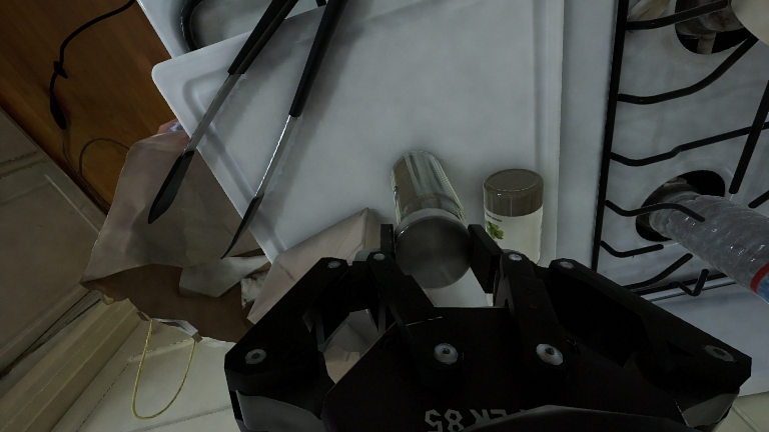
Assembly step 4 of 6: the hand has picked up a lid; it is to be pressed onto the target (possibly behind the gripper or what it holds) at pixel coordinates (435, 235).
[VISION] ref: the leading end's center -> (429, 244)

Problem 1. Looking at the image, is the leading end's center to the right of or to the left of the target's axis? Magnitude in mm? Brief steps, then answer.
Leading end at (429, 244), target at (435, 235)
Gap along the axis ≈ 7.2 mm
Pushed straight on, it lands at (427, 237)
Its miss has a component of 8.3 px to the left
Scale that way ≈ 1.69 px/mm
Offset = 8.3 / 1.69 = 4.9 mm
=> left, 4.9 mm

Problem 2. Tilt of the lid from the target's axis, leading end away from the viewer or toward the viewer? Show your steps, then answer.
Leading end at (429, 244)
10 mm back along its center line: (432, 252)
If it were straight, that would be at (432, 255)
The difference has a component of 3.2 px toward the viewer
At about 1.41 px/mm, that's 3.2 / 1.41 = 2.3 mm
Its rear end leans asin(2.3 / 10) = 13° that way, so its leading end points away from the viewer
=> away

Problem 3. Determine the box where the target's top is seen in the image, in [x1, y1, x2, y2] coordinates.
[403, 207, 467, 260]

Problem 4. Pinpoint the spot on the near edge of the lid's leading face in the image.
(418, 209)

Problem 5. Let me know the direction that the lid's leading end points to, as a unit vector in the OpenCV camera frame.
[-0.02, -0.31, 0.95]

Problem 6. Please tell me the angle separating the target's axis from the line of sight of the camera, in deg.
37°
